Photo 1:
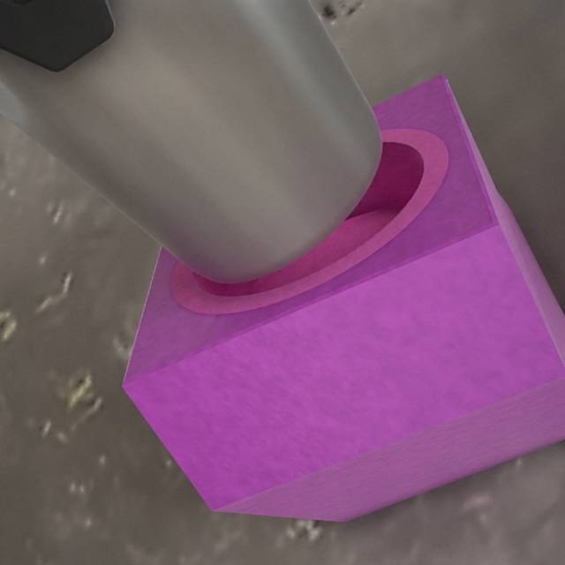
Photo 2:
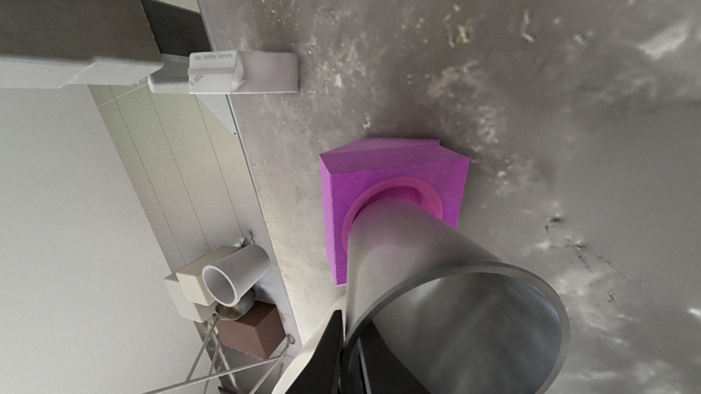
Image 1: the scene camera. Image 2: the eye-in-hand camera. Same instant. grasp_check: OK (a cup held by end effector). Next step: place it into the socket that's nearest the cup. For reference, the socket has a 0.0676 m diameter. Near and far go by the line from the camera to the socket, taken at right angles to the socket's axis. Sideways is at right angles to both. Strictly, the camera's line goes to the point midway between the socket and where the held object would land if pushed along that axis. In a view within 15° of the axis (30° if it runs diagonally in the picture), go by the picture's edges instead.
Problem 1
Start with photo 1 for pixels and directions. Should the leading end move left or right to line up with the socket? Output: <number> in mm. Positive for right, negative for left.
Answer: 1.9

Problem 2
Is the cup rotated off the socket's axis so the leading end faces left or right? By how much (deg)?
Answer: right, 10 deg

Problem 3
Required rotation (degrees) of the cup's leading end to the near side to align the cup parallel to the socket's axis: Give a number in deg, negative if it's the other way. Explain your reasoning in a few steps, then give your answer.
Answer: If it were straight, the cup would be seen about 69° from end-on
It's seen about 61° from end-on
Its rear end leans 69 - 61 = 8° to the near side, so its leading end points to the far side
Final answer: 8

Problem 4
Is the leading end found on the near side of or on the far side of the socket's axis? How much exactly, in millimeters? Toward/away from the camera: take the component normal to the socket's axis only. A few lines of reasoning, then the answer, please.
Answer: Photo 1: leading end at [286, 197], socket at [304, 214]
Photo 2: leading end at [390, 236], socket at [394, 227]
Let g be the gap along the axis, d the offset away from photo 1's camera, and s the offset to the right in photo 1
s ≈ -1.9 mm
In photo 1 it looks 6.1 mm out along the axis: 0.92 g + 0.39 d = 6.1
In photo 2 it looks -6.0 mm across the axis (right is positive): 0.93 d - 0.38 s = -6.0
Solving: g = 9.7 mm, d = -7.2 mm
Final answer: near side, 7.2 mm
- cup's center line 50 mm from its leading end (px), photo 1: [160, 48]
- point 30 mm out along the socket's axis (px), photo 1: [250, 117]
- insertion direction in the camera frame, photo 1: [0.46, 0.78, 0.43]
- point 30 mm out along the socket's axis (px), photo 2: [413, 252]
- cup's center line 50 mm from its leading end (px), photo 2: [412, 280]
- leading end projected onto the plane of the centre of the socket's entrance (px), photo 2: [384, 228]
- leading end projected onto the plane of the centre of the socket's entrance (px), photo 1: [303, 227]

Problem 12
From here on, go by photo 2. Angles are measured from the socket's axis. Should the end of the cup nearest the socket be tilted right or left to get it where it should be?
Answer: left

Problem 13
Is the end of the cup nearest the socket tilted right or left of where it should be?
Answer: right
